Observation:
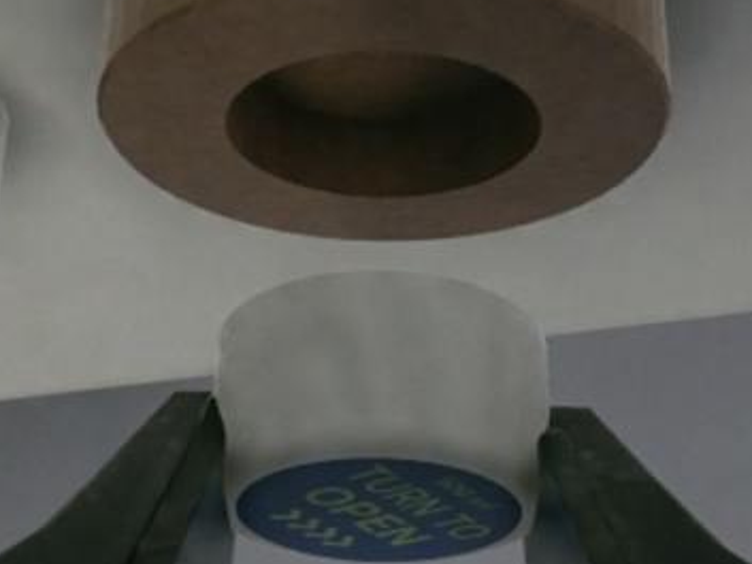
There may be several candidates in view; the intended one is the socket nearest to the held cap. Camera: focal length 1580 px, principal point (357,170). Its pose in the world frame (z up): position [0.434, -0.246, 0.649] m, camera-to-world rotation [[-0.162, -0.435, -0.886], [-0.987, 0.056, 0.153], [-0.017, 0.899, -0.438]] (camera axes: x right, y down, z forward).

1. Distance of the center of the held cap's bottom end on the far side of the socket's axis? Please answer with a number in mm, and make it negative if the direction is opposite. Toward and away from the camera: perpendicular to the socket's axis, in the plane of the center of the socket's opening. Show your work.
Leading end at (381,349), socket at (383,130)
Gap along the axis ≈ 22.8 mm
Pushed straight in, it lands at (384,129)
Its miss has a component of 0.8 px to the near side
Scale that way ≈ 4.67 px/mm
Offset = 0.8 / 4.67 = 0.2 mm
Answer: -0.2
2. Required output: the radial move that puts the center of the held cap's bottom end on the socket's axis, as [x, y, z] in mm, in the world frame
[-0.2, 0.1, 0.0]
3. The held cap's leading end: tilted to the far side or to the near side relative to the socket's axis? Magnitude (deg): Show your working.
If it were straight, the held cap would be seen about 70° from end-on
It's seen about 63° from end-on
Its tail end leans 70 - 63 = 7° to the near side, so its leading end points to the far side
Answer: Far side, 7°
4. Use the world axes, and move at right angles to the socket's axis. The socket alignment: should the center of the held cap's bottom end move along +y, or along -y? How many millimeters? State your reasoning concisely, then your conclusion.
Move right ≈ -0.1 mm, along [-0.15, -0.99, 0.00]
Move to the far side ≈ 0.2 mm, along [-0.99, 0.15, 0.00]
y: -0.1 × -0.99 + 0.2 × 0.15 = 0.1 mm
Answer: +y, 0.1 mm
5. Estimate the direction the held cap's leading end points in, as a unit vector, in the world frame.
[-0.12, 0.01, -0.99]
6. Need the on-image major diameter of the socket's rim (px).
317 px
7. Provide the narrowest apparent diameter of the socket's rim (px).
146 px
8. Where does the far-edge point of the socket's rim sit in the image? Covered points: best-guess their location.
(382,197)
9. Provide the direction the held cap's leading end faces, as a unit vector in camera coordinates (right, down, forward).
[0.02, -0.84, 0.55]
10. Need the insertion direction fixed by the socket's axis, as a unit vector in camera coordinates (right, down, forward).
[0.02, -0.90, 0.44]
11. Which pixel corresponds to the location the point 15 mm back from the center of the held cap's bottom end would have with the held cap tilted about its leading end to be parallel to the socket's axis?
(379,510)
